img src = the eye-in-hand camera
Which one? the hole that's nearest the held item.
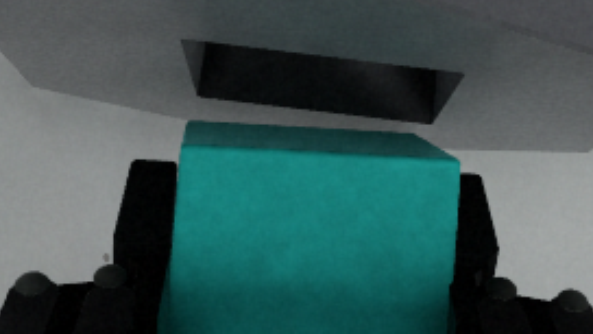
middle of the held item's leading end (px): (312, 137)
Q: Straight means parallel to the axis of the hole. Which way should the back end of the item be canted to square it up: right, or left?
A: It should be canted left.
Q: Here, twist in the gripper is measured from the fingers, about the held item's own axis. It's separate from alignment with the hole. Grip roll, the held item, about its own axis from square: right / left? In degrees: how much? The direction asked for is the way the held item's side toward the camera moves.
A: 2° right
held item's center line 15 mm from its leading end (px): (305, 234)
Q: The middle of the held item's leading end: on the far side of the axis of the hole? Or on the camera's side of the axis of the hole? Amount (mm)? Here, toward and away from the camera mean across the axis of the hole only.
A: 0 mm
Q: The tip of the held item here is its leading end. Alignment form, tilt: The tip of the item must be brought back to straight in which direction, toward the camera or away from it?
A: The tip must be brought back 15° away from the camera.
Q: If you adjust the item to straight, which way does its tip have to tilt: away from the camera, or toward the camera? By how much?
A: Away from the camera, 15 degrees
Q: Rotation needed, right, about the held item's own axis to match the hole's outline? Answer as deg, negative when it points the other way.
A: -5
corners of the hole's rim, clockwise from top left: (179, 38), (466, 73), (431, 124), (197, 96)
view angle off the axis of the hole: 78°
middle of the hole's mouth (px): (319, 86)
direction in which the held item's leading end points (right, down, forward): [0.07, -0.99, 0.07]
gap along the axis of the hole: 8 mm
